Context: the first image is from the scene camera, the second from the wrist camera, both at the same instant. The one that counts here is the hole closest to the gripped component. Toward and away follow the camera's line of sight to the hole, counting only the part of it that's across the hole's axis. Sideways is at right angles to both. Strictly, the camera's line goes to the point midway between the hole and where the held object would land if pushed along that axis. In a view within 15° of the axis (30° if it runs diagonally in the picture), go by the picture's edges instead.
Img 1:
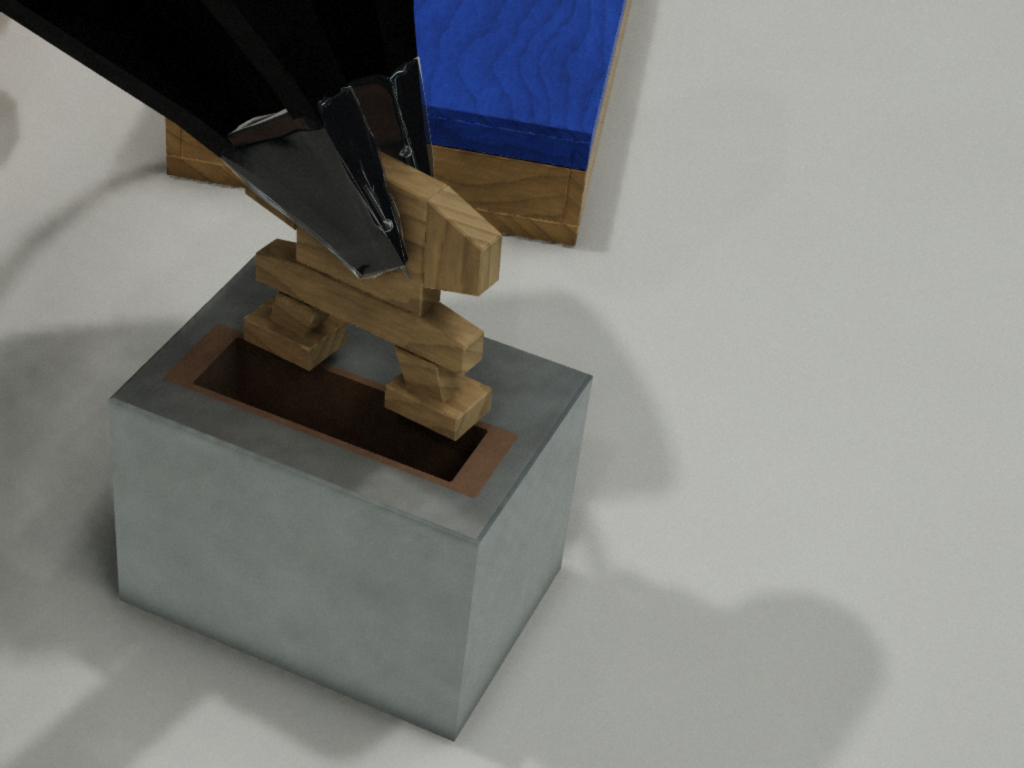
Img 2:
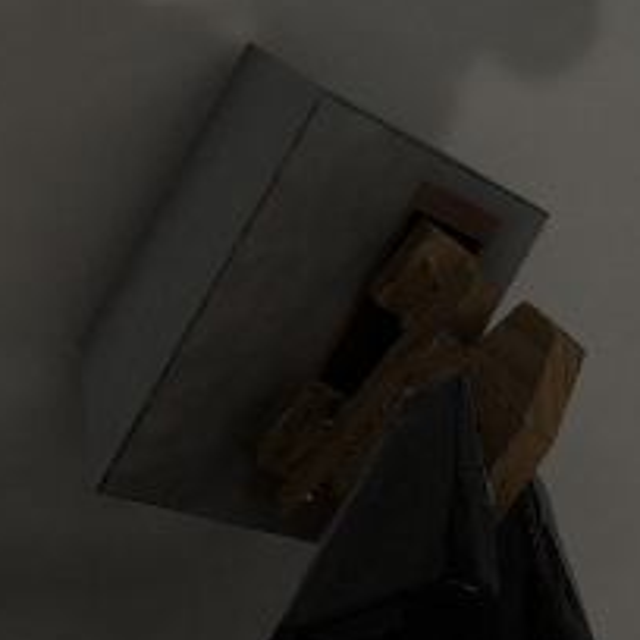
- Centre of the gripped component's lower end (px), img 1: (365, 374)
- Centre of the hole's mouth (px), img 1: (340, 406)
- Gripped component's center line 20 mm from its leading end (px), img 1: (367, 281)
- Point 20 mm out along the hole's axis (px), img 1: (344, 316)
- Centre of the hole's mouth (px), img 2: (376, 354)
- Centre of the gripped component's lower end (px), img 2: (357, 344)
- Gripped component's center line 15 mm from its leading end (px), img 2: (389, 394)
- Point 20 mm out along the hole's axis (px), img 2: (424, 417)
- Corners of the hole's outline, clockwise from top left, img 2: (414, 208), (482, 242), (339, 493), (264, 472)
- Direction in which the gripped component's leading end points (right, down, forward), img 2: [-0.39, -0.26, 0.88]
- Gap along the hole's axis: 3.4 mm
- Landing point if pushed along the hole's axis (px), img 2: (350, 335)
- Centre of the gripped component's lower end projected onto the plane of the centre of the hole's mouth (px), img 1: (364, 389)
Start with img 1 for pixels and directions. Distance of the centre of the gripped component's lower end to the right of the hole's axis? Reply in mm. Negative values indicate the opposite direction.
4.0
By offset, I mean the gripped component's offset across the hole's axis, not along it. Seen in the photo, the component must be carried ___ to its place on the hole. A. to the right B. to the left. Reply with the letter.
B
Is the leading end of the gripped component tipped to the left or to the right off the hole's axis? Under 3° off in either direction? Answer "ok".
ok
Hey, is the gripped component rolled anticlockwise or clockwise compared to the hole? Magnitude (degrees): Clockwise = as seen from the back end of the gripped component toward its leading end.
Clockwise, 9°
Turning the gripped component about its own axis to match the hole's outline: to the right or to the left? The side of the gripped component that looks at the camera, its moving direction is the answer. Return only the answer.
Right
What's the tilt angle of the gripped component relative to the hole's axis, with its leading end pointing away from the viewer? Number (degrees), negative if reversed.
-2
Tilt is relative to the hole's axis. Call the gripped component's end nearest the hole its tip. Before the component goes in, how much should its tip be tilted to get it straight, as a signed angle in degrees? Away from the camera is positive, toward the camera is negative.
+2°
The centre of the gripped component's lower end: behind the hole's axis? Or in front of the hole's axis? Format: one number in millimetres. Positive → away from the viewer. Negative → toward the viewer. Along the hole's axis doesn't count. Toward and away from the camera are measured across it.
5.0
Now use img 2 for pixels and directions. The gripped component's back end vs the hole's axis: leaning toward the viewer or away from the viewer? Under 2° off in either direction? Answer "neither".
neither
